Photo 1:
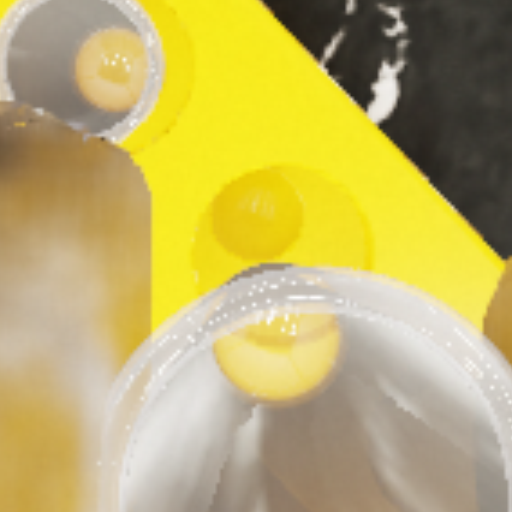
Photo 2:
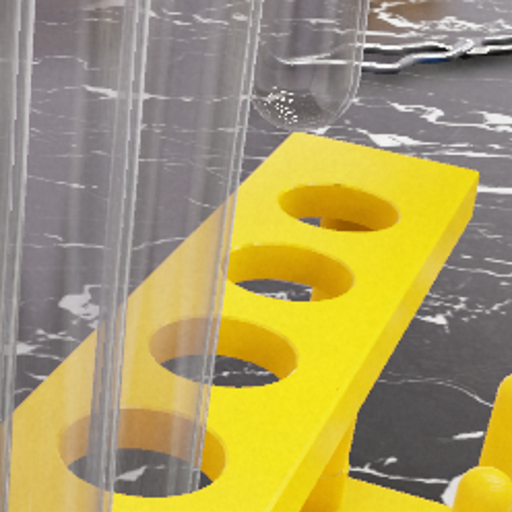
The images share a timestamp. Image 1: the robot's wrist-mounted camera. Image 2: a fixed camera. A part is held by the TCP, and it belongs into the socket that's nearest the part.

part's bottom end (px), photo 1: (275, 333)
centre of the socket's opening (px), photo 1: (282, 255)
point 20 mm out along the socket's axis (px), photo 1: (291, 270)
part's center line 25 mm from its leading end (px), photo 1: (277, 343)
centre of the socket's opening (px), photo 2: (223, 349)
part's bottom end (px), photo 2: (297, 127)
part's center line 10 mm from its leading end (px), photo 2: (304, 55)
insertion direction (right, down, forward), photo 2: [-0.09, 0.83, 0.55]
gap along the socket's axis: 34.5 mm
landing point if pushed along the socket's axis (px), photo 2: (262, 353)
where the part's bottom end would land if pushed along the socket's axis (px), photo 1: (261, 298)
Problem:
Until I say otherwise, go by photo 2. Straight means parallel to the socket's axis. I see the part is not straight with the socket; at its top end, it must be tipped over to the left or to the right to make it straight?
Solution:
It must be tipped to the right.
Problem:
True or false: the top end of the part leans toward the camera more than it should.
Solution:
True
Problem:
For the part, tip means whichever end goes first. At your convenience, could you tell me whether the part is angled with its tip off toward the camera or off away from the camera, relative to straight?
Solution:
Away
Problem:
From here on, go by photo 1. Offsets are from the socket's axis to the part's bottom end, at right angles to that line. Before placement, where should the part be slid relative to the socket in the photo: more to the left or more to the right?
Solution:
It should be slid more to the right.
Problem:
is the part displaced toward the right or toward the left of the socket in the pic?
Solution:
toward the left
